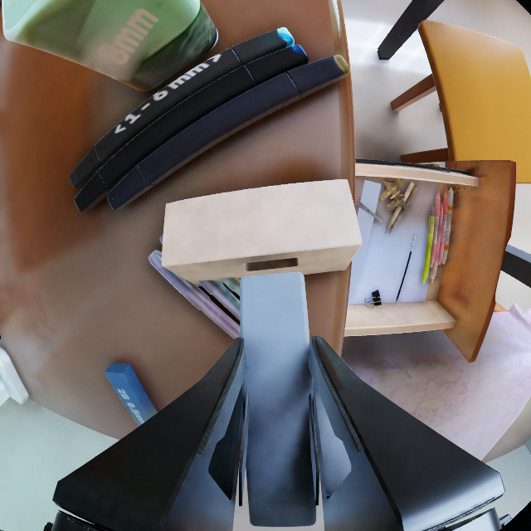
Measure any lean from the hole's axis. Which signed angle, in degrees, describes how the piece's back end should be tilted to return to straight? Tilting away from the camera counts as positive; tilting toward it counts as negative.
+6°
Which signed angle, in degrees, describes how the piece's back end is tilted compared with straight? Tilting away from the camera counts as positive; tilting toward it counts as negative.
-6°
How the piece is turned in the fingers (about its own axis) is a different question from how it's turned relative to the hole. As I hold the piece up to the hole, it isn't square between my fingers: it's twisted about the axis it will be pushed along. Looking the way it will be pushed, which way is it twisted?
Counterclockwise
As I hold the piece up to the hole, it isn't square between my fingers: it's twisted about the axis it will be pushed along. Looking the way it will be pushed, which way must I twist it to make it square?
Clockwise
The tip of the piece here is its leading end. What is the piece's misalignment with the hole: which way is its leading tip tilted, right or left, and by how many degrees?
Right, 2 degrees
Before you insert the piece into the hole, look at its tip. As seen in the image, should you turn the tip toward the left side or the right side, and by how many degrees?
The left side, 2 degrees
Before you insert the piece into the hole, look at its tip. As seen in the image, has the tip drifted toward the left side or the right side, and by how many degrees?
The right side, 2 degrees
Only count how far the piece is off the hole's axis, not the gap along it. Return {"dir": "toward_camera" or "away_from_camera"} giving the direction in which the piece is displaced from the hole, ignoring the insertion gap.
{"dir": "toward_camera"}
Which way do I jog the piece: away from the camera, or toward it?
away
